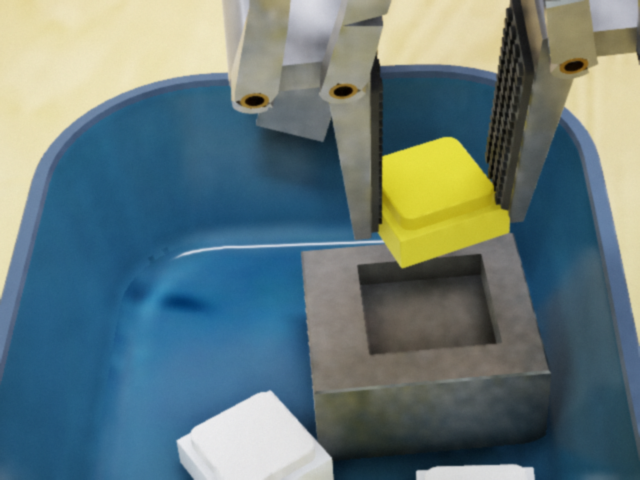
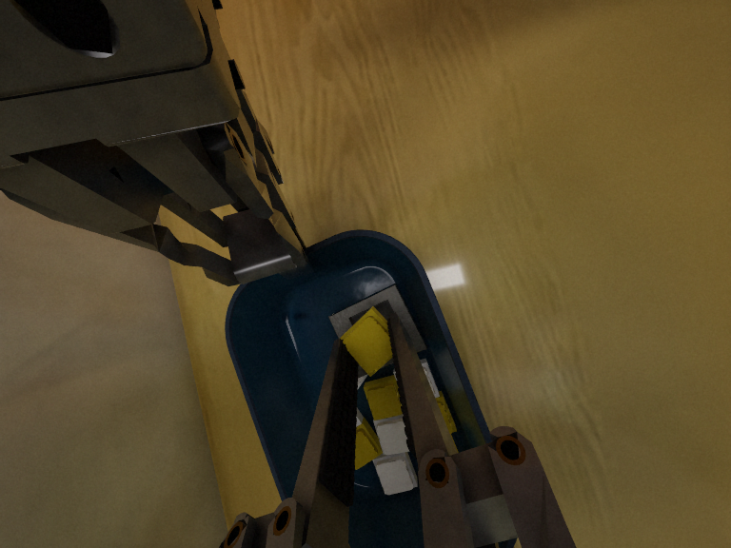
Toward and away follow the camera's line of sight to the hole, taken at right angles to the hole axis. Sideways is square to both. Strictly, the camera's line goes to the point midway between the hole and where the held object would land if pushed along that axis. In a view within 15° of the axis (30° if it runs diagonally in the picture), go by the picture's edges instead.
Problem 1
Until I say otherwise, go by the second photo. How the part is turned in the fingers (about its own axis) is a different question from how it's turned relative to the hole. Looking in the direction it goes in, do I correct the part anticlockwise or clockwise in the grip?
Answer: clockwise
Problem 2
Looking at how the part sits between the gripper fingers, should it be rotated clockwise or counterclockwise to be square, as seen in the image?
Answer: Clockwise
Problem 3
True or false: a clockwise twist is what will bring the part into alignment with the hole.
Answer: True
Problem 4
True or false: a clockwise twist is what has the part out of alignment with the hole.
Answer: False
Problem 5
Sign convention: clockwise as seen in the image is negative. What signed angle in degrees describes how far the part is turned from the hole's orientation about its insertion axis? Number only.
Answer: 17.7
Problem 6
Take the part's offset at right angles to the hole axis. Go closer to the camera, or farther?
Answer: Farther.
